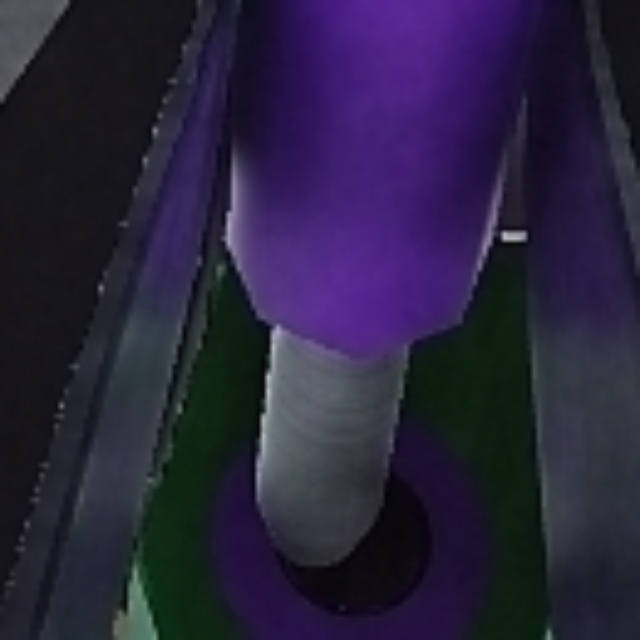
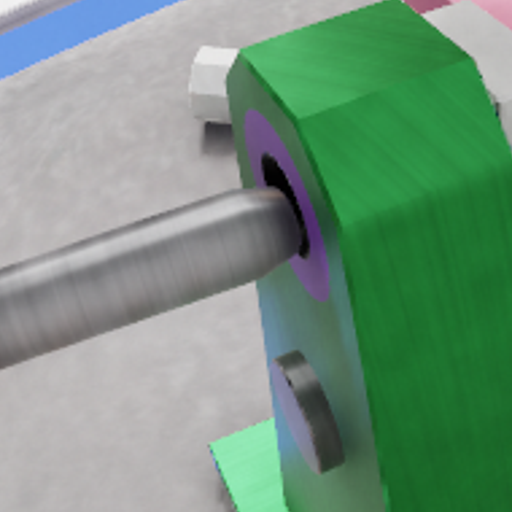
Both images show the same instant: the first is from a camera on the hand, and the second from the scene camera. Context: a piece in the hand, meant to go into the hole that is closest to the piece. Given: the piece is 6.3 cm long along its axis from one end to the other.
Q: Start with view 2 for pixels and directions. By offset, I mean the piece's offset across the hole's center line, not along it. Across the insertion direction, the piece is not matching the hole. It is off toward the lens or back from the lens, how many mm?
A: Toward the lens, 2.3 mm.
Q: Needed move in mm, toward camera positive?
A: -2.3 mm
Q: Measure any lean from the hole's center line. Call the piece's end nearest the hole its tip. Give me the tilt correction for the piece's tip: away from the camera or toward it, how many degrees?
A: Toward the camera, 2.0°
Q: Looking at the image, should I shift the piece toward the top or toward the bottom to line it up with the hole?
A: Shift it toward the top of the image.
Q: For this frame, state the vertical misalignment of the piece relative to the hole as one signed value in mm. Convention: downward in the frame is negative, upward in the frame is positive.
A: -1.2 mm
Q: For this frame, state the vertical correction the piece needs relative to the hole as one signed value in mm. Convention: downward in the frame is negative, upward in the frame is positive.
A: +1.2 mm
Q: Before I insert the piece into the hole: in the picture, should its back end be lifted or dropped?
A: Dropped
